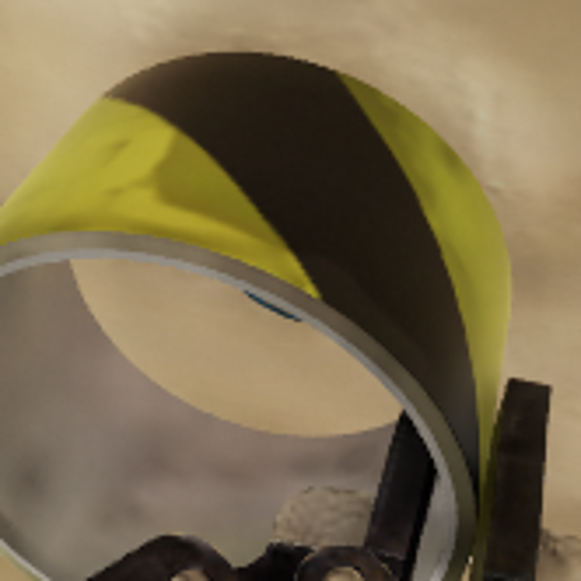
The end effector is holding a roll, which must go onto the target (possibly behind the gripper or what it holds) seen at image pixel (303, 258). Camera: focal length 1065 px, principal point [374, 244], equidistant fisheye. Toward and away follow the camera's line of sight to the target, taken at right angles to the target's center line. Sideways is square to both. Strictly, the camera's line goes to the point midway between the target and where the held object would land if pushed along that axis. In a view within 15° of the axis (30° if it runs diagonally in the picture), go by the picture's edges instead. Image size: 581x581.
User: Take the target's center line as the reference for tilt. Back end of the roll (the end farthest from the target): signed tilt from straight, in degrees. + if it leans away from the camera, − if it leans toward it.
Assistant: -7°
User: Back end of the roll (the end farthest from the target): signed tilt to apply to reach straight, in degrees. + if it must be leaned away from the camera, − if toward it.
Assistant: 7°
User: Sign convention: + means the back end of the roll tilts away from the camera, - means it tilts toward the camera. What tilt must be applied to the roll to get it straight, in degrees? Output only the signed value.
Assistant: +7
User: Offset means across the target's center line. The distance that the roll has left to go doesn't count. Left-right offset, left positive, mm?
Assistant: 5 mm
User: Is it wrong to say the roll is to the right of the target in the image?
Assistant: Yes
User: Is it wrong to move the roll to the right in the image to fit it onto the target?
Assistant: No
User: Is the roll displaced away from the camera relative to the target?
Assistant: No
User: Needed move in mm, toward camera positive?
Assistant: -3 mm
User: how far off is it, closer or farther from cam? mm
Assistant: closer, 3 mm
